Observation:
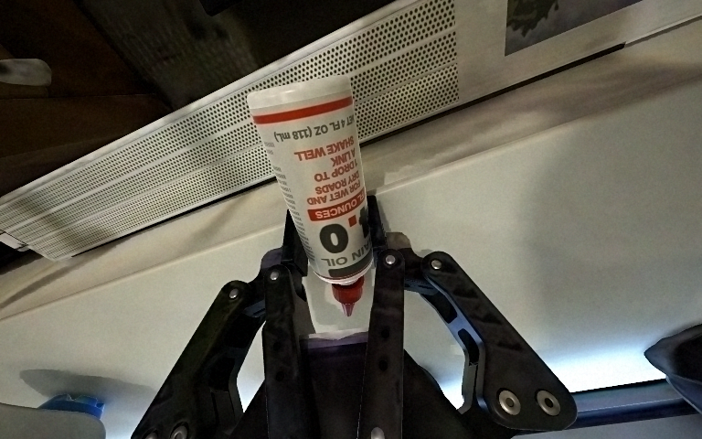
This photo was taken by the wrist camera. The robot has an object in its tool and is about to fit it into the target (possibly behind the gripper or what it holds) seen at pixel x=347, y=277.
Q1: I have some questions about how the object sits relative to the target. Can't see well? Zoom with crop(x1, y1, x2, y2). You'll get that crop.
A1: crop(270, 200, 410, 340)
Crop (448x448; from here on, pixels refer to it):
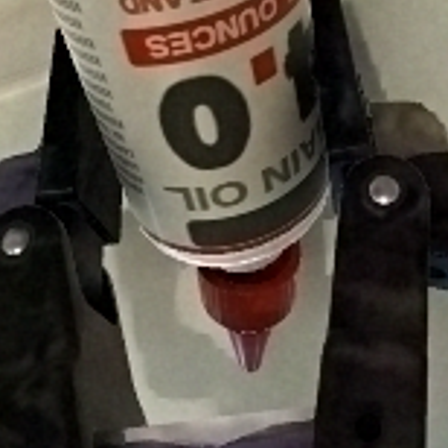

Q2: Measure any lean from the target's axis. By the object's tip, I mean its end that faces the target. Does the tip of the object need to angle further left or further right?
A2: Further left
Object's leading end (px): [246, 237]
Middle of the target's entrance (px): [247, 248]
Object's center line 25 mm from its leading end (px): [225, 154]
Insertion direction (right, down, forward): [0.01, 0.84, 0.54]
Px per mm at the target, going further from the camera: 3.5
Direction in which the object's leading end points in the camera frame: [0.16, 0.81, 0.56]
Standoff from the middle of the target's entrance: 3.4 mm
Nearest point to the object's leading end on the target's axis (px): [247, 237]
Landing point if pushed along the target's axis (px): [246, 247]
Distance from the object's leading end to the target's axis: 0.3 mm
